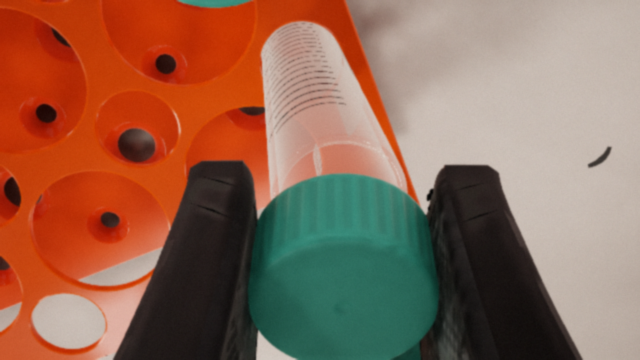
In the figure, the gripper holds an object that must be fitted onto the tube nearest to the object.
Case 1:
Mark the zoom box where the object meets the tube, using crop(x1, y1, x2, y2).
crop(110, 0, 470, 360)
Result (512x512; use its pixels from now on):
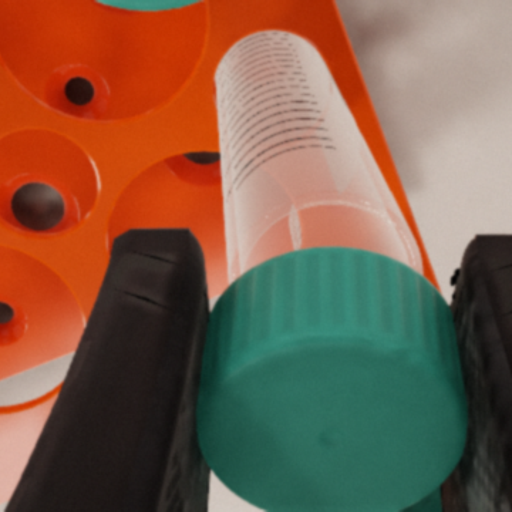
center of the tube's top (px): (326, 283)
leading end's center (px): (330, 346)
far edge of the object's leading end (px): (355, 433)
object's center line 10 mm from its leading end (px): (332, 433)
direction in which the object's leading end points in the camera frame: [0.01, -0.59, 0.81]
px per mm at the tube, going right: 11.7
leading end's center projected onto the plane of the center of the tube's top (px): (327, 332)

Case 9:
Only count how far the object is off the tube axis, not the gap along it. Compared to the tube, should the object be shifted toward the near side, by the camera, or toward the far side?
Toward the near side, 4.7 mm.

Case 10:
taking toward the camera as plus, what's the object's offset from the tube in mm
-4.7 mm

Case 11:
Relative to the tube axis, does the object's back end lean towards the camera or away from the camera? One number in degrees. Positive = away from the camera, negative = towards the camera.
+10

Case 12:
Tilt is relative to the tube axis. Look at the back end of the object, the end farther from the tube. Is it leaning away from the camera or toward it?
Away
